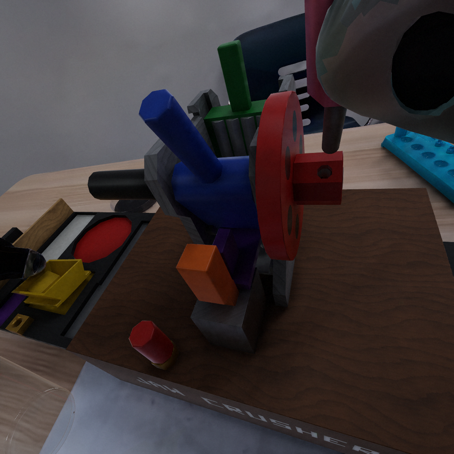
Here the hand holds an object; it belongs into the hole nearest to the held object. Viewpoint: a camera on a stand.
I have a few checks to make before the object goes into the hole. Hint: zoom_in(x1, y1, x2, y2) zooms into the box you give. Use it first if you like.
zoom_in(260, 70, 410, 220)
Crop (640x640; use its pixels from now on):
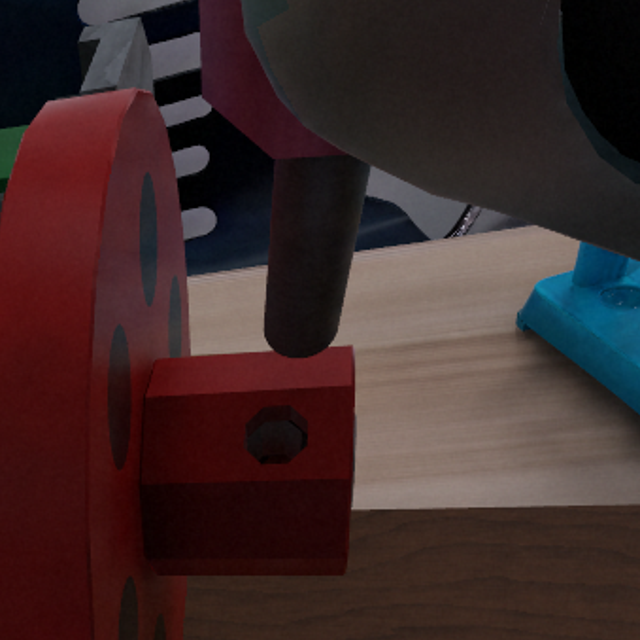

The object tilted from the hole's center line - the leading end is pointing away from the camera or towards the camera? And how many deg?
4° towards

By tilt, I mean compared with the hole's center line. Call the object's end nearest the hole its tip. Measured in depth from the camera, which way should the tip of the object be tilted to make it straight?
Away from the camera

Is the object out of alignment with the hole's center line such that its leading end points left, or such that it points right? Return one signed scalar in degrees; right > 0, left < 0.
-4

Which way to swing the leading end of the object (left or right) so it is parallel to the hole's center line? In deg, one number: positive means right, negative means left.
4

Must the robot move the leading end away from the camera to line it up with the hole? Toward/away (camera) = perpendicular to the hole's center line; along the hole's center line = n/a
Yes

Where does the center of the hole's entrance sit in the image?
(275, 435)

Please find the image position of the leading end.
(299, 338)

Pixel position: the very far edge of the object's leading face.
(296, 309)

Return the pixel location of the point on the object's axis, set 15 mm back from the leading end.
(314, 224)

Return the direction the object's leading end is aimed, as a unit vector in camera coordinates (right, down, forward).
[0.31, 0.18, 0.94]

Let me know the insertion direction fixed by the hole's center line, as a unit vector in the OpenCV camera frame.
[0.37, 0.11, 0.92]

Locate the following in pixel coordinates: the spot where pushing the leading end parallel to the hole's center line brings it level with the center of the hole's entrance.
(302, 455)

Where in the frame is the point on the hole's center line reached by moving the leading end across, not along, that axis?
(263, 312)
